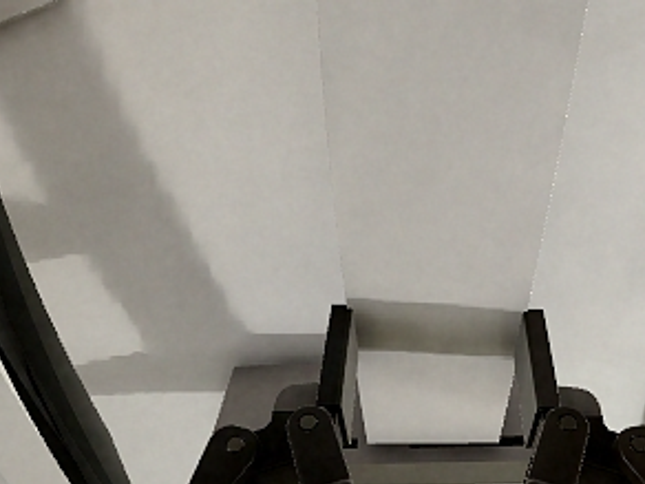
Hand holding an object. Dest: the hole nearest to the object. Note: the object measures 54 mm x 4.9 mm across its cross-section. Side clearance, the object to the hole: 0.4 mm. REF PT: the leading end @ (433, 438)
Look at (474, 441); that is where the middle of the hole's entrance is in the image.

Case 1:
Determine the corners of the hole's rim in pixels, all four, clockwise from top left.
(409, 437), (536, 435), (539, 445), (409, 447)

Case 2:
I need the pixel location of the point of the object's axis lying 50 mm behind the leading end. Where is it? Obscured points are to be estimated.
(435, 358)

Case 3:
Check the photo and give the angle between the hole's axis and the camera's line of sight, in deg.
41°

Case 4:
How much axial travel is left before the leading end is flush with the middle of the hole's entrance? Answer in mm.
4.0 mm

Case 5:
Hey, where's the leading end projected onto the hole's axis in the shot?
(475, 435)

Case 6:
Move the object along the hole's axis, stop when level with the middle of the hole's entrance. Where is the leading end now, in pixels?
(433, 444)

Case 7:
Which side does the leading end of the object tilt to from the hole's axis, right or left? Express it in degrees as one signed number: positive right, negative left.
-1

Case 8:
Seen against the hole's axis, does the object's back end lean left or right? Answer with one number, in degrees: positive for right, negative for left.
1

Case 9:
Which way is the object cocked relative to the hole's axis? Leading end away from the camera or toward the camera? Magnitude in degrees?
Away, 9°

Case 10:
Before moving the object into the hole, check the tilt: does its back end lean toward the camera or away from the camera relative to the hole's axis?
Toward

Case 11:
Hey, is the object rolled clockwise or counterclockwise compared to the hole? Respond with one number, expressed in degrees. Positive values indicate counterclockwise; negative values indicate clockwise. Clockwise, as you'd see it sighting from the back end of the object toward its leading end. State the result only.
-1

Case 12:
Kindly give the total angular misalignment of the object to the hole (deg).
9°
